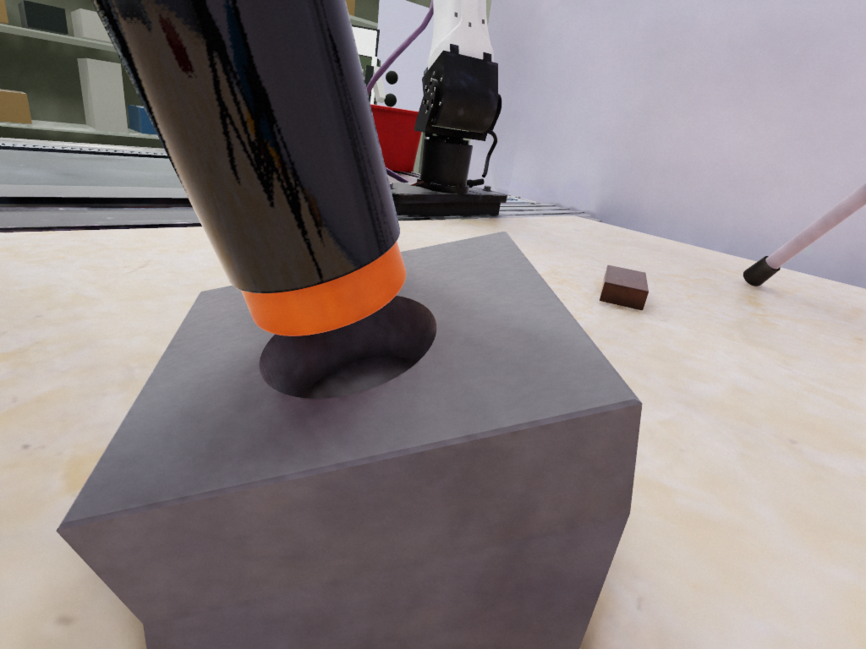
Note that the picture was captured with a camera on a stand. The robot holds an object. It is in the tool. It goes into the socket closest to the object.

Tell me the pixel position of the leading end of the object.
[331, 294]

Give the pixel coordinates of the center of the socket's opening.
[348, 338]

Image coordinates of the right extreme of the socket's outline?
[432, 314]

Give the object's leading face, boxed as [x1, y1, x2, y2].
[254, 260, 407, 339]

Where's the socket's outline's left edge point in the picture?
[259, 364]

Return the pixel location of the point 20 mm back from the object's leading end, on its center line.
[297, 198]

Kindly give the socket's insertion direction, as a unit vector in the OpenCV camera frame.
[0.15, 0.84, 0.53]

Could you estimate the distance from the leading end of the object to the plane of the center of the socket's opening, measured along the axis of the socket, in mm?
10

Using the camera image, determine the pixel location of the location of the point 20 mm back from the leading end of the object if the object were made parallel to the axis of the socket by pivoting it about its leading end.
[302, 197]

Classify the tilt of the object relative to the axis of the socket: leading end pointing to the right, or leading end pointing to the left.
Right

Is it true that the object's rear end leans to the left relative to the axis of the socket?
Yes

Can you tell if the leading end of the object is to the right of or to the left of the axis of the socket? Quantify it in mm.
1 mm left

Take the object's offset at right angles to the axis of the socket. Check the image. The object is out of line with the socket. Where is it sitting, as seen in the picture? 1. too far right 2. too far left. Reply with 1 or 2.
2

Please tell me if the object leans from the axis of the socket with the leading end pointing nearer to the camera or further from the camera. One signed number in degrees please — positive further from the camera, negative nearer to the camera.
-1

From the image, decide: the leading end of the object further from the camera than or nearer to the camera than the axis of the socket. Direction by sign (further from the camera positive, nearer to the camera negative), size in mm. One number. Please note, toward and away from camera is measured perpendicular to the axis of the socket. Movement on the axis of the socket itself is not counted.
2

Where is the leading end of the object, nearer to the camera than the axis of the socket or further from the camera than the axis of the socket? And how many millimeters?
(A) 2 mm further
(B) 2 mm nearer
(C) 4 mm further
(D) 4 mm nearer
A
